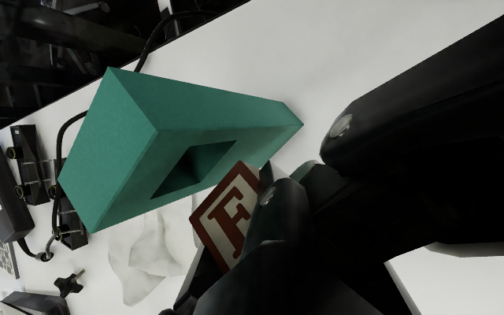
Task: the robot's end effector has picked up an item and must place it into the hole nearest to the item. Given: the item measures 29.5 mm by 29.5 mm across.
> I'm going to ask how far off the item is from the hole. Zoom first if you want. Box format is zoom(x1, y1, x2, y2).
zoom(90, 80, 270, 260)
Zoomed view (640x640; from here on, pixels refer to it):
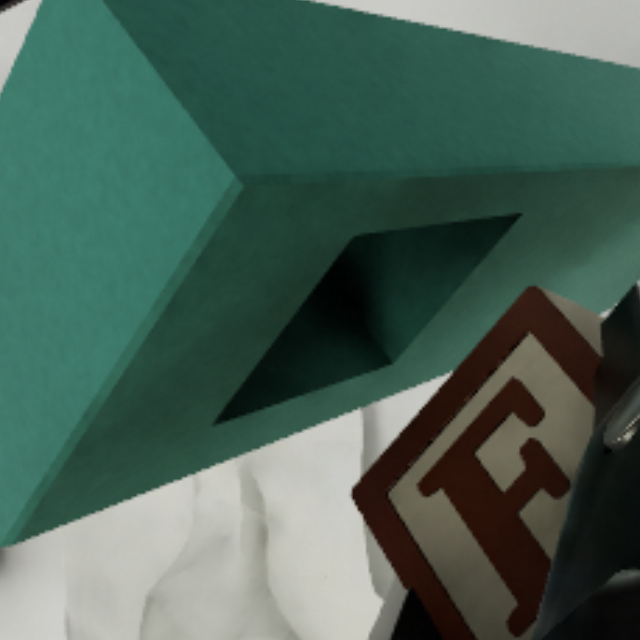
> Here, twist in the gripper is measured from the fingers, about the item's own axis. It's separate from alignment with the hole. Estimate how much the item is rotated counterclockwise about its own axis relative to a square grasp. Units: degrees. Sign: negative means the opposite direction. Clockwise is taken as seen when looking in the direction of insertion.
-2
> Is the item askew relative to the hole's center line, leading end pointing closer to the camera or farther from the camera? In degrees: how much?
Farther, 19°
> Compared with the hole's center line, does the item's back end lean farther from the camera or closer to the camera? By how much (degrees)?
Closer, 19°
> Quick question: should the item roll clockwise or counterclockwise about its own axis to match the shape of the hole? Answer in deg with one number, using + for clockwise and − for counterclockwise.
-15
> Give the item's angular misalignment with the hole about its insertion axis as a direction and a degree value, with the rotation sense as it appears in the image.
clockwise 15 deg
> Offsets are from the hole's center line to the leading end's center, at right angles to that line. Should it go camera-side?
Yes.
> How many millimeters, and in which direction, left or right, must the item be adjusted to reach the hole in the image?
6 mm, left
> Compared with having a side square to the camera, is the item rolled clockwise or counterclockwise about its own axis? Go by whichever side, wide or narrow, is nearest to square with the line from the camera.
Counterclockwise
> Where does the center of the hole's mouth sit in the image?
[377, 312]
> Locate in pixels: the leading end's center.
[515, 407]
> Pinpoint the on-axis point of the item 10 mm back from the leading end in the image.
[565, 472]
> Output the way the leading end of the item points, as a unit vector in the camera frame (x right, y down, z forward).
[-0.59, -0.62, 0.52]
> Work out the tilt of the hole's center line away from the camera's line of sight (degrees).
71°
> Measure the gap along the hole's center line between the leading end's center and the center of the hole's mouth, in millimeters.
19 mm
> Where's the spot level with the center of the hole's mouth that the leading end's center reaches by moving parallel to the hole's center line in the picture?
[419, 286]
